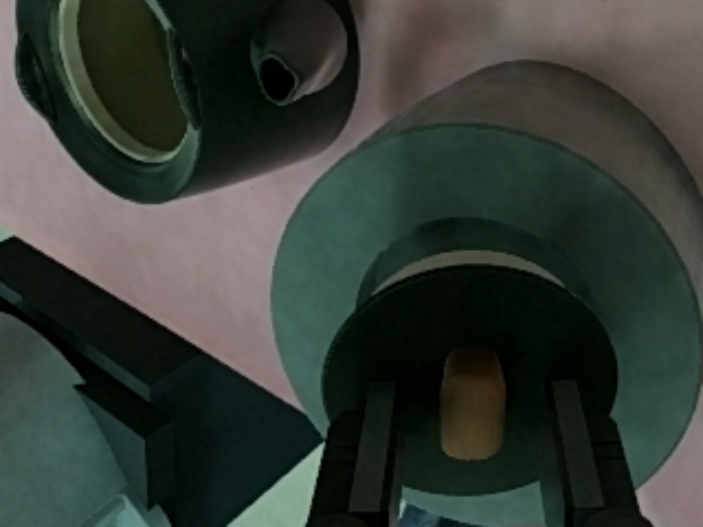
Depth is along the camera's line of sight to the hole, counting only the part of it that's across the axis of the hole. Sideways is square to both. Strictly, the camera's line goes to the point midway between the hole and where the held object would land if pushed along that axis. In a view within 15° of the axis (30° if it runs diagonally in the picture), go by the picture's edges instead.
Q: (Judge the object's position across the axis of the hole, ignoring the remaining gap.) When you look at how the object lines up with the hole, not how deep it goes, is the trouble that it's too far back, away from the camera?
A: No

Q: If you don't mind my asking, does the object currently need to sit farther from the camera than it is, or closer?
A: farther

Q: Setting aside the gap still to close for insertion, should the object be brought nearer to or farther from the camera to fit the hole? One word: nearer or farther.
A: farther

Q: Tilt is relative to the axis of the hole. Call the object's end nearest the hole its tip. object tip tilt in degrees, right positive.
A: -19

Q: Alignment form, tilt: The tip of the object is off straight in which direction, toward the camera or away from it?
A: The tip is off straight by 2° toward the camera.
